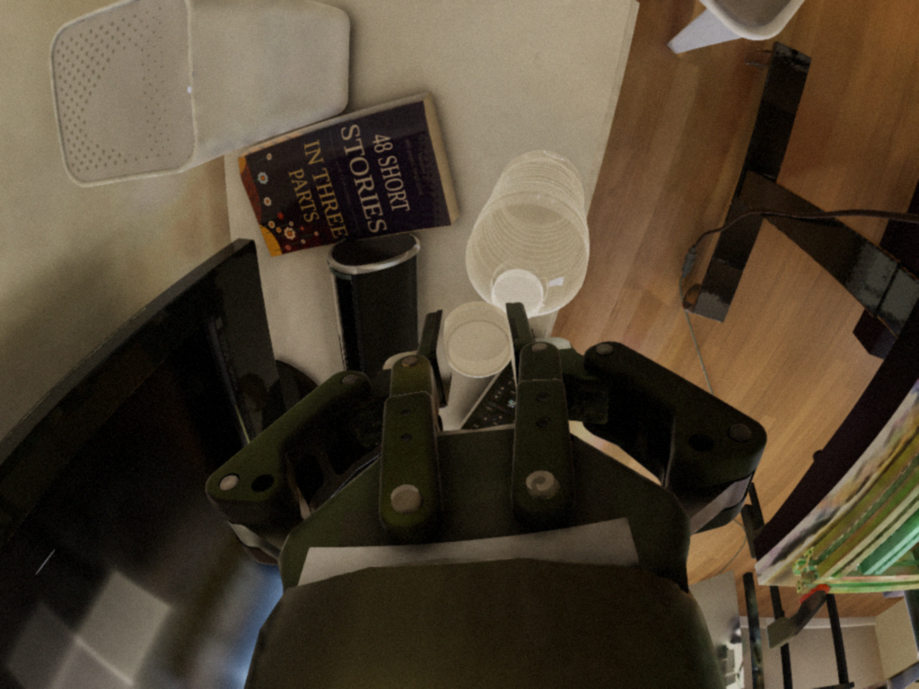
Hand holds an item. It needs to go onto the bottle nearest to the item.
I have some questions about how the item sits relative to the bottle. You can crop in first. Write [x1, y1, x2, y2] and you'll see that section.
[380, 210, 580, 410]
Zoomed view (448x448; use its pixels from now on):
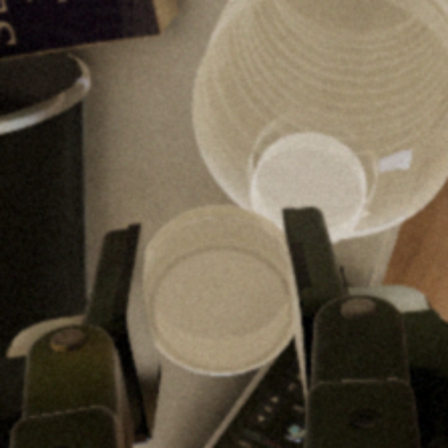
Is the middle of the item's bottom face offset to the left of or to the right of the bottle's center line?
Left
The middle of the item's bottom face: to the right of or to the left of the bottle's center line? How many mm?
11 mm left
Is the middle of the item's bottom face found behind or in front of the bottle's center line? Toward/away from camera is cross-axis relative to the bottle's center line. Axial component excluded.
Behind
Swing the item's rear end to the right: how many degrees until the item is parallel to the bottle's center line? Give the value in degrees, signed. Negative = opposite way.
-10
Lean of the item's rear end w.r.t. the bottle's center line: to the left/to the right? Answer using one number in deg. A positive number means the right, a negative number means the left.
10
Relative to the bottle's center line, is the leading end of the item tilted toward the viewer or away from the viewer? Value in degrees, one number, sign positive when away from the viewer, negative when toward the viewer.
9
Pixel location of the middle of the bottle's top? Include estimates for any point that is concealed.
(306, 198)
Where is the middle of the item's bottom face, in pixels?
(220, 278)
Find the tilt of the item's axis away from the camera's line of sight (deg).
28
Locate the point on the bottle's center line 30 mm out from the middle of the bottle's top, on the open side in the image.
(285, 286)
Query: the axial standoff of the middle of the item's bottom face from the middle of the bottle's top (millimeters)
23
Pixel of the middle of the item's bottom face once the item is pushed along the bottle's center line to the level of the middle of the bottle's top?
(243, 212)
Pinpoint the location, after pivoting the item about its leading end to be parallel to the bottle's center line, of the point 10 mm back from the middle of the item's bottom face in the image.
(208, 311)
